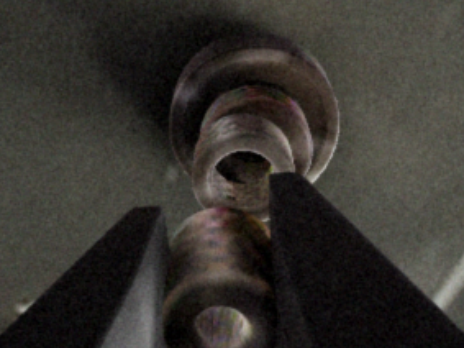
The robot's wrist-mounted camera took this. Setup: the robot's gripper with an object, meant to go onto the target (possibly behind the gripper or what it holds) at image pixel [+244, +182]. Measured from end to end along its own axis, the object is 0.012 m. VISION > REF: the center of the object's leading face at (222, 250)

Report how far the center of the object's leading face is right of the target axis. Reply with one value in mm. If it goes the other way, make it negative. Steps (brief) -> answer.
Leading end at (222, 250), target at (244, 182)
Gap along the axis ≈ 30.0 mm
Pushed straight on, it lands at (223, 136)
Its miss has a component of 19.0 px left
Scale that way ≈ 6.69 px/mm
Offset = 19.0 / 6.69 = 2.8 mm
Answer: -2.8
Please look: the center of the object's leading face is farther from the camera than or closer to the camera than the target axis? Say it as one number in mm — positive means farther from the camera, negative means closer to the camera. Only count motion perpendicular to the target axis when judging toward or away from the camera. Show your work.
Leading end at (222, 250), target at (244, 182)
Gap along the axis ≈ 30.0 mm
Pushed straight on, it lands at (223, 136)
Its miss has a component of 46.4 px closer to the camera
Scale that way ≈ 6.05 px/mm
Offset = 46.4 / 6.05 = 7.7 mm
Answer: -7.7
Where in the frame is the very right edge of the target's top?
(296, 180)
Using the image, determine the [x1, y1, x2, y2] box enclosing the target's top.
[191, 134, 296, 227]
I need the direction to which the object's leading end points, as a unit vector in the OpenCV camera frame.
[-0.03, -0.39, 0.92]
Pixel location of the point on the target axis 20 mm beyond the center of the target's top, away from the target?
(248, 257)
